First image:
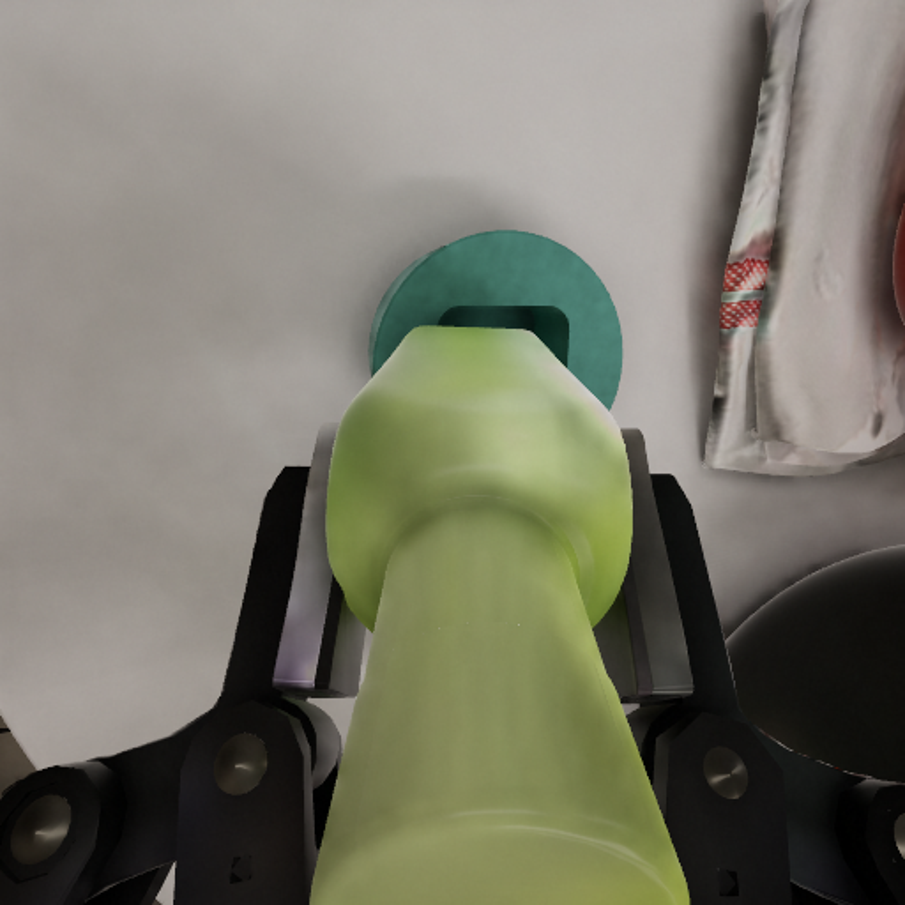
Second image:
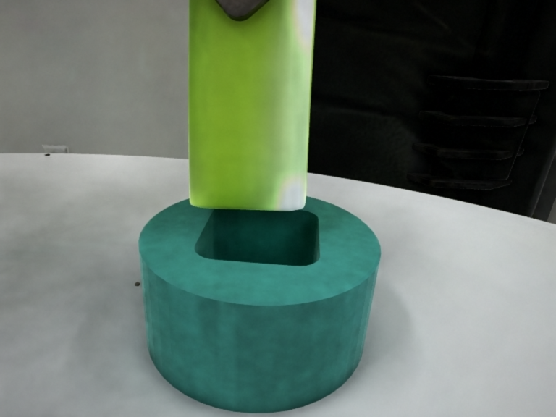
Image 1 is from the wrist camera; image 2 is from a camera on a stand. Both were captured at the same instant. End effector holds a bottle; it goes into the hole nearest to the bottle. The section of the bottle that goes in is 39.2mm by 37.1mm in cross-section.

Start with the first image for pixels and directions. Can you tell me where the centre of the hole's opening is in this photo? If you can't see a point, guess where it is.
(504, 371)

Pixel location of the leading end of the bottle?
(471, 393)

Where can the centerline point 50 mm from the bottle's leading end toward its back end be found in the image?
(476, 462)

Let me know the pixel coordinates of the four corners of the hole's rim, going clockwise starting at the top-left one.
(436, 306), (572, 304), (563, 429), (438, 437)

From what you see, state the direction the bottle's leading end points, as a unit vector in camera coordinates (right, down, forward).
[0.02, -0.37, 0.93]

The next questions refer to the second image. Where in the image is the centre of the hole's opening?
(261, 231)

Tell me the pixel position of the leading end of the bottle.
(252, 199)

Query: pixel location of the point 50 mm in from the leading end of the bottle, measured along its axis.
(254, 47)

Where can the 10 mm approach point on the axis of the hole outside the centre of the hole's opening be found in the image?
(263, 203)

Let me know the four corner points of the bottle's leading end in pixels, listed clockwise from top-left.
(183, 207), (214, 188), (306, 192), (305, 212)

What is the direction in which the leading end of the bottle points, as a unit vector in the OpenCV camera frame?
[-0.02, 0.98, 0.20]

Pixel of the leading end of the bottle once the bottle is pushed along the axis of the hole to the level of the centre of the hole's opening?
(252, 215)

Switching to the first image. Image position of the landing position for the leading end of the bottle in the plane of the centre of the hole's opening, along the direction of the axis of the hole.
(466, 388)

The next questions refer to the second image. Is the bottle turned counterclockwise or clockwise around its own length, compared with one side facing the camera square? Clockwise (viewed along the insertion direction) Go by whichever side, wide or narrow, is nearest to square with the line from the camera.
Clockwise

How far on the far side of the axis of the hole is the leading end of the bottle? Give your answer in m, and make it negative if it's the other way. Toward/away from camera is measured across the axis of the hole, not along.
+0.0118

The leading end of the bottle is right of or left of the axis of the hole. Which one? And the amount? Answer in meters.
Left, 0.0035 m

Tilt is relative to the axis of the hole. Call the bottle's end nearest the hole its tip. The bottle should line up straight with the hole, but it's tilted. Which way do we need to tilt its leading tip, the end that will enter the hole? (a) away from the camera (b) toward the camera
a

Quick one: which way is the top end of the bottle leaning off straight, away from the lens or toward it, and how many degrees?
Away from the lens, 12.2°

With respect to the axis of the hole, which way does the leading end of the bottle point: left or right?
Right

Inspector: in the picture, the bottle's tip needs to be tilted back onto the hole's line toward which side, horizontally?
Left

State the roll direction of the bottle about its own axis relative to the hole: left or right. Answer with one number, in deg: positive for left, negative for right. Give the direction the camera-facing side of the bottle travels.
+1.7

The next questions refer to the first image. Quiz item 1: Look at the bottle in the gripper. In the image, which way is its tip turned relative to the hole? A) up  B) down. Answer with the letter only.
A

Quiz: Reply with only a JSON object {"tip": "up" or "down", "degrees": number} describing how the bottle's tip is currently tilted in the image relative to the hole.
{"tip": "up", "degrees": 3.0}
